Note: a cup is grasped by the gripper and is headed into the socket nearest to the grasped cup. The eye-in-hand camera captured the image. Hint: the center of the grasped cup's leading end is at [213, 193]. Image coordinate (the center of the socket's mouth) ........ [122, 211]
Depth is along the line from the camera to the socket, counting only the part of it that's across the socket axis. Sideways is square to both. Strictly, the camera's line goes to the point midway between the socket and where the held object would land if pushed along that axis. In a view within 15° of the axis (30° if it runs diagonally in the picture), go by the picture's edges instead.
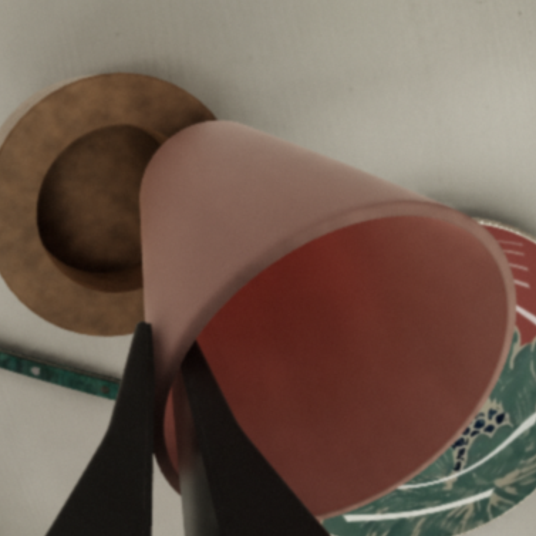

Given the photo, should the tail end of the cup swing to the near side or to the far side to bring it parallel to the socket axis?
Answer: Far side
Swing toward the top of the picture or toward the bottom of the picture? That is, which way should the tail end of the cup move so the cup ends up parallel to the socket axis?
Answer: Up
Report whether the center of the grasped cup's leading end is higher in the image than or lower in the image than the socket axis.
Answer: Higher
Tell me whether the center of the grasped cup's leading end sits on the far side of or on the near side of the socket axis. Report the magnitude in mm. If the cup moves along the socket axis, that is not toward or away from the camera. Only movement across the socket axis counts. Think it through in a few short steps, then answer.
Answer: Leading end at [213, 193], socket at [122, 211]
Gap along the axis ≈ 7.5 mm
Pushed straight in, it lands at [206, 189]
Its miss has a component of 63.5 px to the far side
Scale that way ≈ 2.26 px/mm
Offset = 63.5 / 2.26 = 28.1 mm
Answer: Far side, 28.1 mm
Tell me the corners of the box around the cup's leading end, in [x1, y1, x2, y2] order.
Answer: [139, 119, 283, 260]
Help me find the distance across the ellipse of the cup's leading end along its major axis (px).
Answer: 149 px
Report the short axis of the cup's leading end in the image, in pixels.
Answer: 135 px
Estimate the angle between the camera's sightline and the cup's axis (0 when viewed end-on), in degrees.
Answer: 25°
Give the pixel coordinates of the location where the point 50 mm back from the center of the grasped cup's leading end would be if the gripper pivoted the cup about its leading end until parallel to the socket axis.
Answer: [279, 220]
